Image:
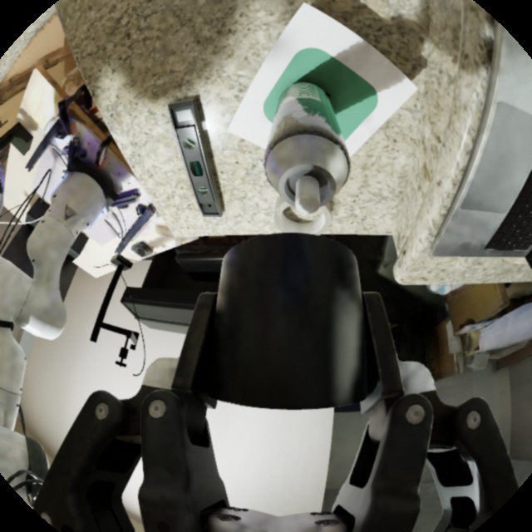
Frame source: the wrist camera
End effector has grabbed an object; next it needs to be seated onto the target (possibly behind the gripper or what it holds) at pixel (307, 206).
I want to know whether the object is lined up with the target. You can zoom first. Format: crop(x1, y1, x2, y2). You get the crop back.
crop(160, 100, 430, 370)
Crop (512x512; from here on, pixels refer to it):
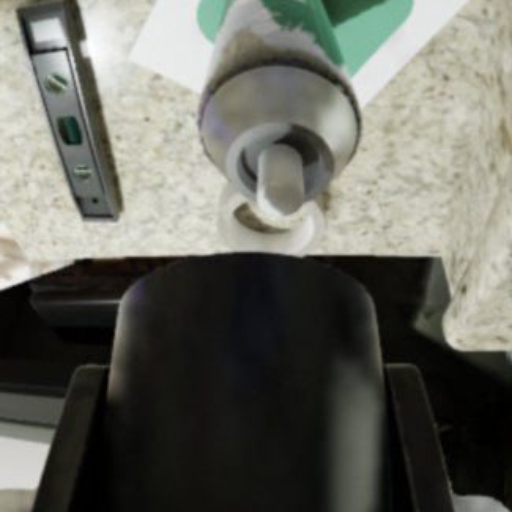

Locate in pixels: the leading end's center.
(246, 325)

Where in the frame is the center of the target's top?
(280, 201)

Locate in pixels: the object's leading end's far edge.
(247, 369)

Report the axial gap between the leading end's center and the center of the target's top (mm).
36.5 mm

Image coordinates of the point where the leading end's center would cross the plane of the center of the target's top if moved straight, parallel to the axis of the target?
(254, 201)

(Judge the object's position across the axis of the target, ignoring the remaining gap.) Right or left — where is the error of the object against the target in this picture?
Left

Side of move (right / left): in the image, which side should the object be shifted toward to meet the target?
Right

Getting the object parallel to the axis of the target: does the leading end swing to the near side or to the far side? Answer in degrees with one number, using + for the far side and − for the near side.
6

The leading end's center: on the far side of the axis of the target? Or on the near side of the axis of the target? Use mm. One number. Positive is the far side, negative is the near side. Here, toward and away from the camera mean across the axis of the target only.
0.4

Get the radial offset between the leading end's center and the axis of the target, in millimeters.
6.7 mm

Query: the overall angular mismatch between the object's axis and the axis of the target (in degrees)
7°
